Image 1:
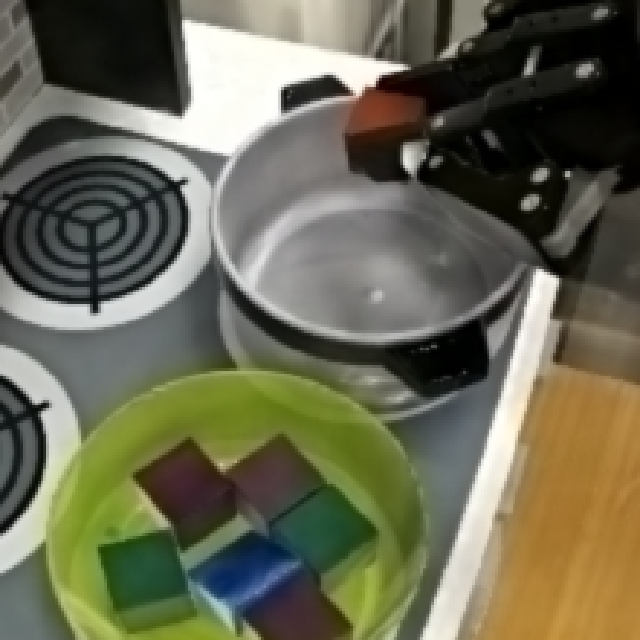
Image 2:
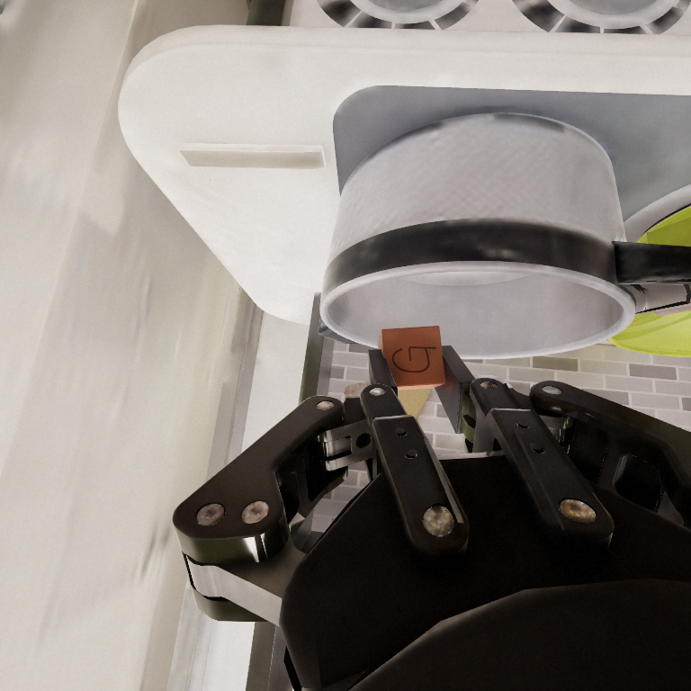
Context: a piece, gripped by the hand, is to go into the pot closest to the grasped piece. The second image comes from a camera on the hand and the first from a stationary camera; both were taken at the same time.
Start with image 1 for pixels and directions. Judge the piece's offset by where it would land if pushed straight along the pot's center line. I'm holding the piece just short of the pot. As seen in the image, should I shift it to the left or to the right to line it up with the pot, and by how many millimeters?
To the left, 5 mm

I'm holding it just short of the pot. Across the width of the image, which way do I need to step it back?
To the left.

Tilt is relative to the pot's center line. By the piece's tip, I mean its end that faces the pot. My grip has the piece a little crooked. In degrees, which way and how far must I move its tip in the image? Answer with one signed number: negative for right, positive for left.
5°

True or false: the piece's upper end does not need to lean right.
false

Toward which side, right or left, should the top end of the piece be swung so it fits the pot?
right

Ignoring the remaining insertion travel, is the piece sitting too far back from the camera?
Yes.

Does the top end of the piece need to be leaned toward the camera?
No

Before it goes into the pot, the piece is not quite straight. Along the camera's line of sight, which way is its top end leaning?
Toward the camera
